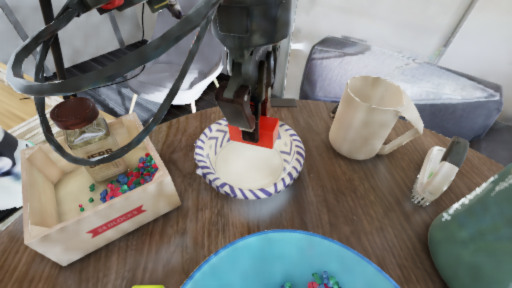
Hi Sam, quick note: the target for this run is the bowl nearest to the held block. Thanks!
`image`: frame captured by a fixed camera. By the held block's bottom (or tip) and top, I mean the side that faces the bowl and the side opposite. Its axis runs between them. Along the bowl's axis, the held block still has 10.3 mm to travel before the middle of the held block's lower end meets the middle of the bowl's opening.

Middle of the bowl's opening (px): [250, 147]
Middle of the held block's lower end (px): [254, 137]
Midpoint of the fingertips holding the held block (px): [254, 132]
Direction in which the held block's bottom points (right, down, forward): [0.02, 0.72, 0.70]
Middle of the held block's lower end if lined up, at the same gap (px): [250, 142]
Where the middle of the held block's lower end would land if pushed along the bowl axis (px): [253, 142]
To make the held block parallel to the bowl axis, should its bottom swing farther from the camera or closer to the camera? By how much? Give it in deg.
Farther, 2 degrees
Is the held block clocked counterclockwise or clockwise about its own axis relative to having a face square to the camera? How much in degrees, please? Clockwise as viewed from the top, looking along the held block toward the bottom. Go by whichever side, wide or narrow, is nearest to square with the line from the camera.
Clockwise, 19 degrees
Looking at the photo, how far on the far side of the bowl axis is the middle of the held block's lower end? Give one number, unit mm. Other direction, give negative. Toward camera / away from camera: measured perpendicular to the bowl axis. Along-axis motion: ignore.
10
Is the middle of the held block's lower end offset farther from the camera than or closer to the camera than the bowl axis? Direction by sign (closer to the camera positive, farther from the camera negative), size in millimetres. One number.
-10
